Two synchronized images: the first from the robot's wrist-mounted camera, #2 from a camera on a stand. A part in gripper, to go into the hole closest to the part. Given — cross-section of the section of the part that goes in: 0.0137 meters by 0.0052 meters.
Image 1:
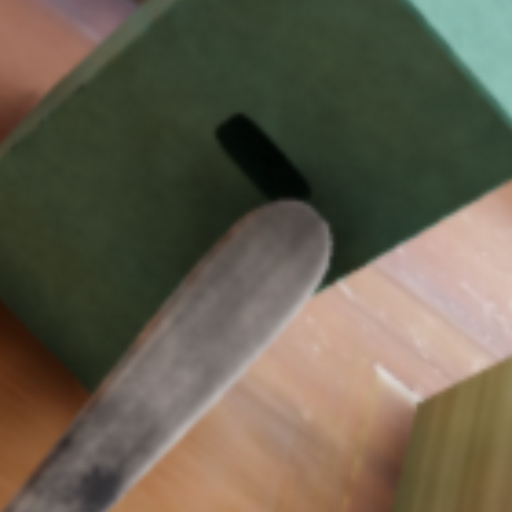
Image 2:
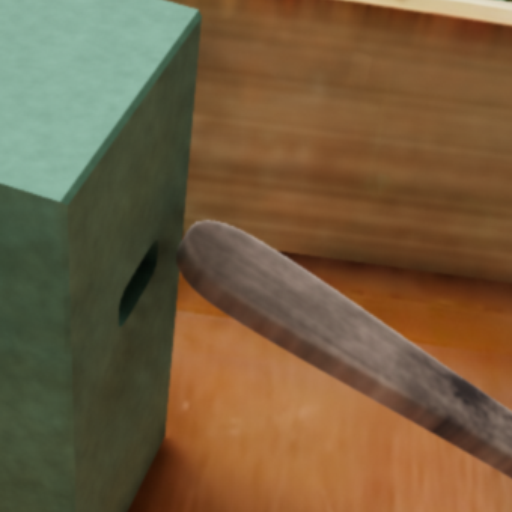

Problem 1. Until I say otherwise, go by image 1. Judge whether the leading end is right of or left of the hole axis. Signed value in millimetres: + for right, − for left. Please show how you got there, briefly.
Leading end at [310, 216], hole at [263, 162]
Gap along the axis ≈ 3.2 mm
Pushed straight in, it lands at [319, 203]
Its miss has a component of 69.8 px right
Scale that way ≈ 7.64 px/mm
Offset = 69.8 / 7.64 = 9.1 mm
=> +9.1
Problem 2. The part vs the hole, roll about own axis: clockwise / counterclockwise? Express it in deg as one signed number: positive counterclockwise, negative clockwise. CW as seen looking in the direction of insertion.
+1
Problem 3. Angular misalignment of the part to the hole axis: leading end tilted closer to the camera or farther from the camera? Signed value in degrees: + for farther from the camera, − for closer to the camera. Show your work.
Leading end at [310, 216]
50 mm back along its center line: [69, 491]
If it were straight, that would be at [142, 456]
The difference has a component of 89.3 px farther from the camera
At about 5.45 px/mm, that's 89.3 / 5.45 = 16.4 mm
Its rear end leans asin(16.4 / 50) = 19° that way, so its leading end points closer to the camera
=> -19
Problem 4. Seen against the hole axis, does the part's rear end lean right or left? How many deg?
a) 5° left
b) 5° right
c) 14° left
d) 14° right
a
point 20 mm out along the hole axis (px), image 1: [199, 247]
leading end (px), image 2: [183, 238]
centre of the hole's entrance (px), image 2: [138, 282]
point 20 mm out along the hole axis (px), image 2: [273, 325]
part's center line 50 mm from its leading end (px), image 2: [464, 415]
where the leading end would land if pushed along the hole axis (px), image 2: [161, 232]
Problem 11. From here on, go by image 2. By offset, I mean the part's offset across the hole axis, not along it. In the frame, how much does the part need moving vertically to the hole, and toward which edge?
7.6 mm, toward the bottom edge
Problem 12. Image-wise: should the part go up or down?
Down
